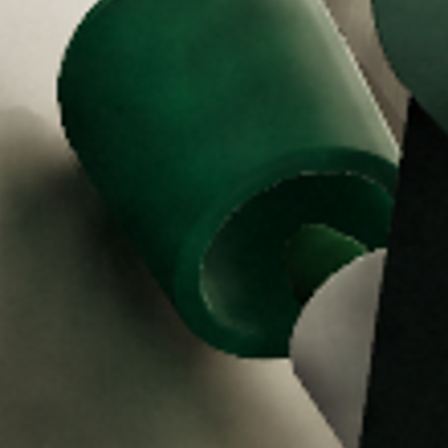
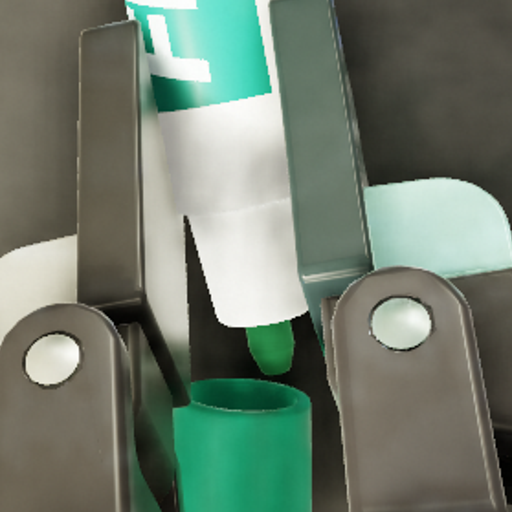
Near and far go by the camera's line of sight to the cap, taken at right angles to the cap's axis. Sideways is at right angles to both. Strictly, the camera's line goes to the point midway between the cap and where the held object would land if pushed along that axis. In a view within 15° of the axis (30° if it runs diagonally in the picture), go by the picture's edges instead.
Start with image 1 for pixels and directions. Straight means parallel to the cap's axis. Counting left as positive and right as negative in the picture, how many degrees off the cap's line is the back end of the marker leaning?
-6°
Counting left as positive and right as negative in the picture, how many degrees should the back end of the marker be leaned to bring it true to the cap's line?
6°
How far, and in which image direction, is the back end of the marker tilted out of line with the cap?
6° to the right
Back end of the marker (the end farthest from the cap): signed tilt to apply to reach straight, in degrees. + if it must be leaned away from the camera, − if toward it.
-12°
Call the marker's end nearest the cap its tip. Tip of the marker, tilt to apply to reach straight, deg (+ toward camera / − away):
-12°
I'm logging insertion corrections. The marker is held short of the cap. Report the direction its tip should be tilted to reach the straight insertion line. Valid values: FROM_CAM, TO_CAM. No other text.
FROM_CAM
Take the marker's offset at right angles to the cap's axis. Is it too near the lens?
Yes
